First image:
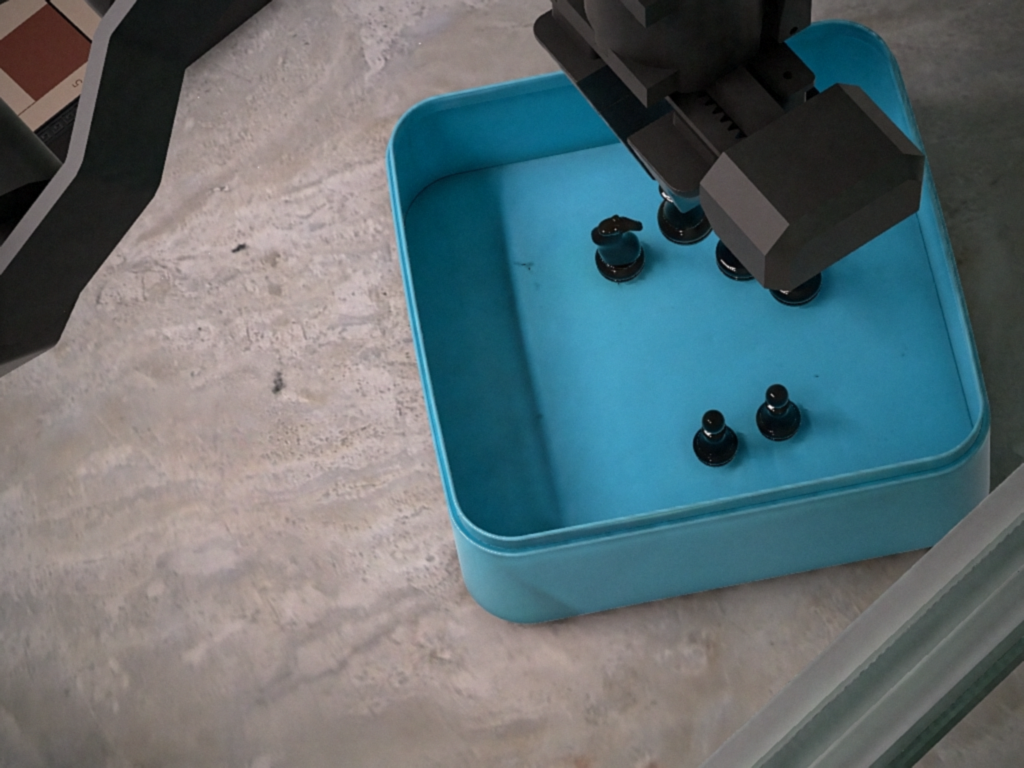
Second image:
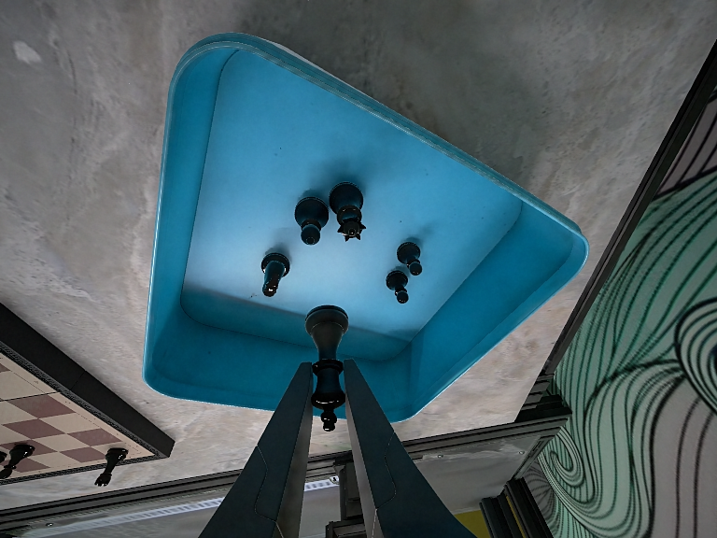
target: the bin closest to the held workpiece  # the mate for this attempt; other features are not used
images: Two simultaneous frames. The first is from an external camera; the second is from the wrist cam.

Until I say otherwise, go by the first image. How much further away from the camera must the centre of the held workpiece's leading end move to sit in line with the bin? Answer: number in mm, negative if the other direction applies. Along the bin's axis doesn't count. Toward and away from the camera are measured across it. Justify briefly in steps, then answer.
The first image: leading end at [687, 221], bin at [678, 270]
The second image: leading end at [327, 318], bin at [351, 329]
Let g be the gap along the axis, d the offset away from the first image's camera, and s the offset to the right in the first image
s ≈ 4.9 mm
In the first image it looks 16.4 mm out along the axis: 0.51 g + 0.86 d = 16.4
In the second image it looks -6.4 mm out along the axis: 0.76 g - 0.38 d - 0.52 s = -6.4
Solving: g = 3.4 mm, d = 17.0 mm
Final answer: -17.0

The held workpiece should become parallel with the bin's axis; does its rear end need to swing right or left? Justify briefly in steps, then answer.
Leading end at [687, 221]
10 mm back along its center line: [683, 207]
If it were straight, that would be at [686, 206]
The difference has a component of 2.3 px left
At about 2.94 px/mm, that's 2.3 / 2.94 = 0.8 mm
Its rear end leans asin(0.8 / 10) = 5° that way, so its leading end points right
Final answer: right

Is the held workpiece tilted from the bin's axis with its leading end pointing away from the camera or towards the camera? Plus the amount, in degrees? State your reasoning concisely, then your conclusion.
If it were straight, the held workpiece would be seen about 31° from end-on
It's seen about 29° from end-on
Its rear end leans 31 - 29 = 2° towards the camera, so its leading end points away from the camera
Final answer: away, 2 degrees

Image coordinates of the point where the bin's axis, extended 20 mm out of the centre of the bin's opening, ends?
[675, 240]

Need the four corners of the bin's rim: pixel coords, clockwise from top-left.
[380, 107], [881, 10], [997, 444], [460, 548]

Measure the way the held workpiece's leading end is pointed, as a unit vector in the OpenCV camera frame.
[0.17, 0.43, 0.88]

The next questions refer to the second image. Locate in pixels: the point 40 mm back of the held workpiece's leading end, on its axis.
[328, 406]

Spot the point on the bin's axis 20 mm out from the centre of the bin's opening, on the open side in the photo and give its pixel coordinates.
[355, 363]

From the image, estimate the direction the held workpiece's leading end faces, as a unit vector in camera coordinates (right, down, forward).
[-0.10, -0.67, 0.74]

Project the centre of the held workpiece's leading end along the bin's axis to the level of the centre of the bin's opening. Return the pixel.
[326, 312]

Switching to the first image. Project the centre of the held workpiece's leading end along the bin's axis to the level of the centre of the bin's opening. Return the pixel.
[688, 226]

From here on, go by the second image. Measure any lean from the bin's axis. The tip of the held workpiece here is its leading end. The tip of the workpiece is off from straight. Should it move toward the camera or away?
away

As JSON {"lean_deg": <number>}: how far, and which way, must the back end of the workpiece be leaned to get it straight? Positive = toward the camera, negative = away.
{"lean_deg": 5}
